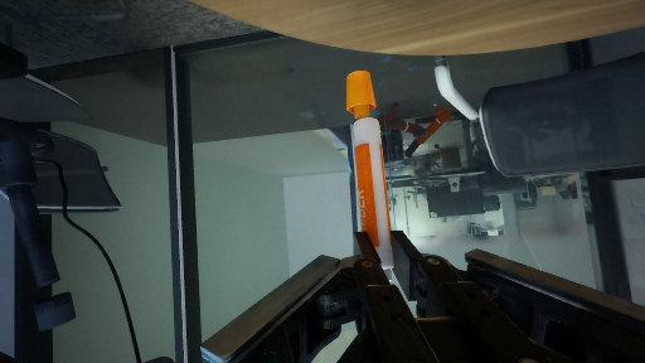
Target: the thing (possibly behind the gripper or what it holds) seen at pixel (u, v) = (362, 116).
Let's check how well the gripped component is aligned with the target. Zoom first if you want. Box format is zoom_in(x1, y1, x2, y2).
zoom_in(300, 50, 430, 180)
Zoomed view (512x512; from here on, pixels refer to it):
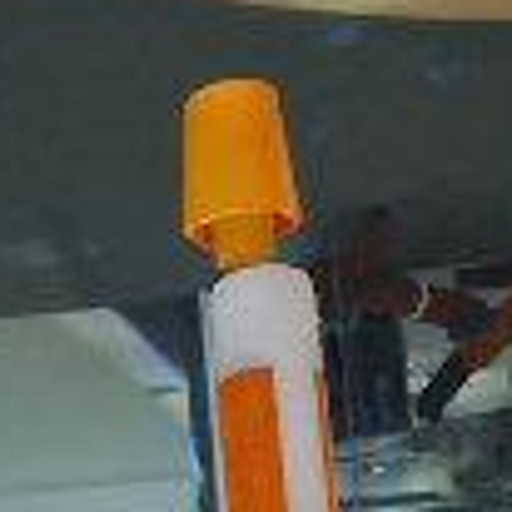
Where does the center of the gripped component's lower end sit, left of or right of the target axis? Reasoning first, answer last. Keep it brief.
Leading end at (260, 289), target at (245, 262)
Gap along the axis ≈ 5.0 mm
Pushed straight on, it lands at (258, 260)
Its miss has a component of 12.7 px right
Scale that way ≈ 5.99 px/mm
Offset = 12.7 / 5.99 = 2.1 mm
Answer: Right
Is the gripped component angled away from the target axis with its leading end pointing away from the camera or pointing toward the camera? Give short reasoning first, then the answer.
If it were straight, the gripped component would be seen about 75° from end-on
It's seen about 63° from end-on
Its rear end leans 75 - 63 = 12° toward the camera, so its leading end points away from the camera
Answer: Away
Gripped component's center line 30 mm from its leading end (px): (277, 457)
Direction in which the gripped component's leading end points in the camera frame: [-0.05, -0.96, 0.28]
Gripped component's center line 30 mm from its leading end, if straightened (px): (277, 465)
